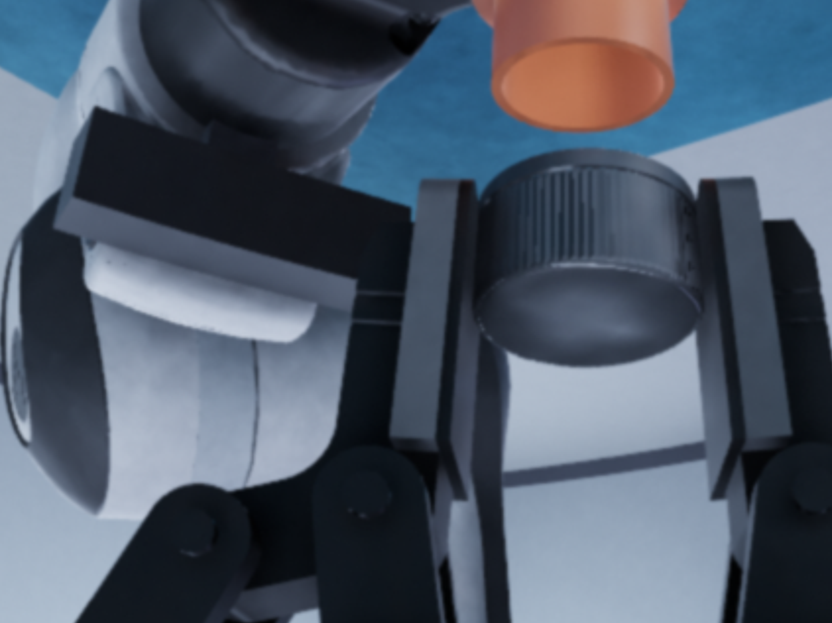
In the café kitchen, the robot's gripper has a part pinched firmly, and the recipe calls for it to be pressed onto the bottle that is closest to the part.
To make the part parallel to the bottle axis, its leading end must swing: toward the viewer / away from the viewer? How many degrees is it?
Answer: toward, 9°
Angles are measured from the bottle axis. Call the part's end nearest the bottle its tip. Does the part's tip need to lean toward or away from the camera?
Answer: It needs to lean toward the camera.
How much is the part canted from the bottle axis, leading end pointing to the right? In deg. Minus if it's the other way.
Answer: +1
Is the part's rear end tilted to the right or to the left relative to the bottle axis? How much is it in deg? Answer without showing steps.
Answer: left, 1°
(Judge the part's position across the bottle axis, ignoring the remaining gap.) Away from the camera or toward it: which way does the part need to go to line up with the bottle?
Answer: toward
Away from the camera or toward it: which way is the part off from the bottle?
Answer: away
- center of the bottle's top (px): (583, 88)
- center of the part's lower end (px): (587, 212)
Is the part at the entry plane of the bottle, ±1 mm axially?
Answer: no
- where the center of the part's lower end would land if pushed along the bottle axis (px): (584, 122)
